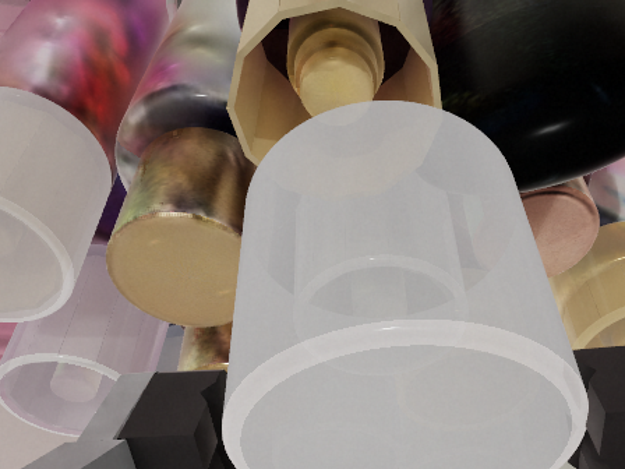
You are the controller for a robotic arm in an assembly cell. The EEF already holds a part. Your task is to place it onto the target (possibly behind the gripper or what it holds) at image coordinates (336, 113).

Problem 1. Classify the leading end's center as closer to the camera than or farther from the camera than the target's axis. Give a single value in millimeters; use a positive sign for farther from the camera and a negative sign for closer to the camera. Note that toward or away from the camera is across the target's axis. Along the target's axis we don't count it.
7.3
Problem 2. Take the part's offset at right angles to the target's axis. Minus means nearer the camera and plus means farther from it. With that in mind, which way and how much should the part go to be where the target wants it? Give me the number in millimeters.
-7.3 mm
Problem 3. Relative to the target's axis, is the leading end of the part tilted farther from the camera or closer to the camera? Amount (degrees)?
1° closer
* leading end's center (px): [381, 226]
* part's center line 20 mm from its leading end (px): [388, 306]
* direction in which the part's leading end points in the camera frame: [-0.04, -0.76, 0.65]
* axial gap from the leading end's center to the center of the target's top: 26.8 mm
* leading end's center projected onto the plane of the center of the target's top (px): [375, 144]
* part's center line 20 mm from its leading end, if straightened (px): [387, 305]
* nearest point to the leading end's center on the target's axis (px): [335, 194]
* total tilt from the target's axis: 1°
